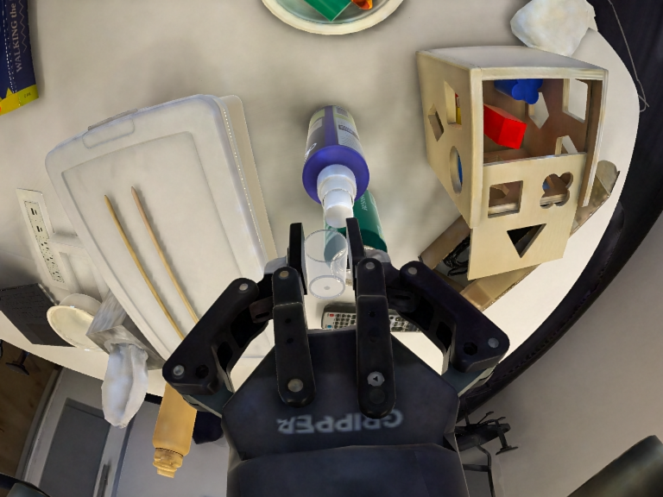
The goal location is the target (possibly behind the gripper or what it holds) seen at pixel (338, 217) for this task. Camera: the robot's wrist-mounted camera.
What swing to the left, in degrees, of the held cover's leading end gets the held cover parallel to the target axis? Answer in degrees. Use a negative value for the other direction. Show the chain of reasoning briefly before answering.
Leading end at [325, 246]
30 mm back along its center line: [326, 286]
If it were straight, that would be at [326, 283]
The difference has a component of 0.7 px to the right
At about 1.97 px/mm, that's 0.7 / 1.97 = 0.4 mm
Its back end leans asin(0.4 / 30) = 1° that way, so its leading end points to the left
=> -1
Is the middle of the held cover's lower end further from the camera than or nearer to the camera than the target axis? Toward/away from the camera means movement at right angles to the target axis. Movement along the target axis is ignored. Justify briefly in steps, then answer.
Leading end at [325, 246], target at [338, 217]
Gap along the axis ≈ 17.4 mm
Pushed straight on, it lands at [325, 228]
Its miss has a component of 11.1 px further from the camera
Scale that way ≈ 1.35 px/mm
Offset = 11.1 / 1.35 = 8.2 mm
=> further
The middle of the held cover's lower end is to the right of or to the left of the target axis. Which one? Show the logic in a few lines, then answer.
Leading end at [325, 246], target at [338, 217]
Gap along the axis ≈ 17.4 mm
Pushed straight on, it lands at [325, 228]
Its miss has a component of 14.1 px to the left
Scale that way ≈ 1.64 px/mm
Offset = 14.1 / 1.64 = 8.6 mm
=> left
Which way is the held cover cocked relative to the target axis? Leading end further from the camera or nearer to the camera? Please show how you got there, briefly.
Leading end at [325, 246]
30 mm back along its center line: [326, 286]
If it were straight, that would be at [326, 283]
The difference has a component of 3.0 px further from the camera
At about 1.38 px/mm, that's 3.0 / 1.38 = 2.2 mm
Its back end leans asin(2.2 / 30) = 4° that way, so its leading end points nearer to the camera
=> nearer
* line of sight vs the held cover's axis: 43°
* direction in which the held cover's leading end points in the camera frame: [-0.04, -0.68, 0.73]
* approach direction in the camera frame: [-0.02, -0.63, 0.78]
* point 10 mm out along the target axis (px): [339, 226]
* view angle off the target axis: 33°
